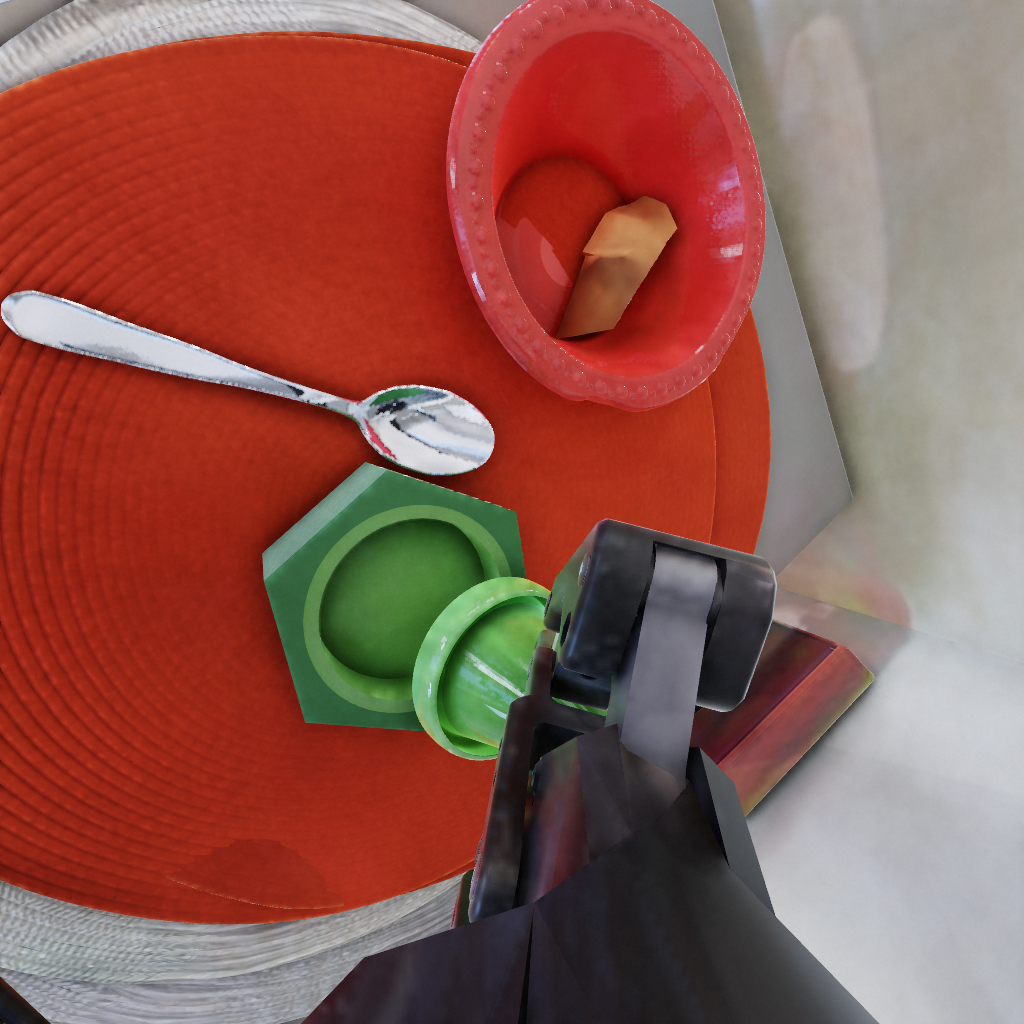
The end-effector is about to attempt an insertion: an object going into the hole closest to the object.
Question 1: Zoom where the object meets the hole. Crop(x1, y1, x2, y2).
crop(190, 390, 700, 900)
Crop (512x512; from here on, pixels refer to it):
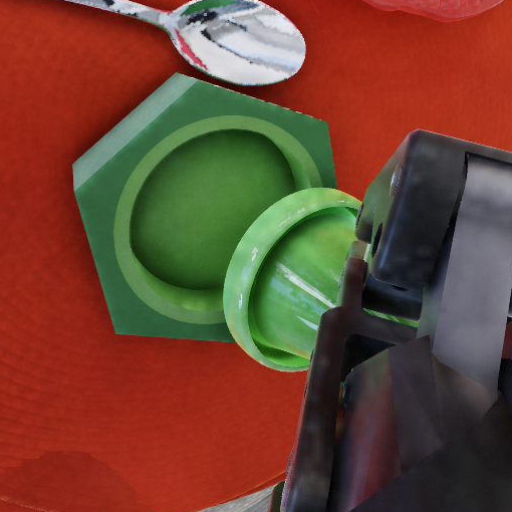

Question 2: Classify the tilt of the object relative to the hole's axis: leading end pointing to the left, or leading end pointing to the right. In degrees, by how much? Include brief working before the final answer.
Leading end at (304, 273)
20 mm back along its center line: (334, 296)
If it were straight, that would be at (327, 296)
The difference has a component of 7.7 px to the right
At about 2.56 px/mm, that's 7.7 / 2.56 = 3.0 mm
Its tail end leans asin(3.0 / 20) = 9° that way, so its leading end points to the left
Answer: left, 9°

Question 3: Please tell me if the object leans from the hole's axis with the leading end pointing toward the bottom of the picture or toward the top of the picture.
up

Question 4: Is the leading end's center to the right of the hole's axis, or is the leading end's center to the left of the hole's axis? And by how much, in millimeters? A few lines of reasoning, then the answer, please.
Leading end at (304, 273), hole at (228, 221)
Gap along the axis ≈ 10.6 mm
Pushed straight in, it lands at (293, 262)
Its miss has a component of 65.0 px to the right
Scale that way ≈ 2.45 px/mm
Offset = 65.0 / 2.45 = 26.5 mm
Answer: right, 26.5 mm

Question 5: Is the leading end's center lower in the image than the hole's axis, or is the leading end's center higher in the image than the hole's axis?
lower
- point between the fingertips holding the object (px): (359, 311)
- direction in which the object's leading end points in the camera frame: [-0.57, -0.18, 0.80]
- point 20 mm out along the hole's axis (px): (244, 240)
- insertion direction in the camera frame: [-0.44, -0.16, 0.88]
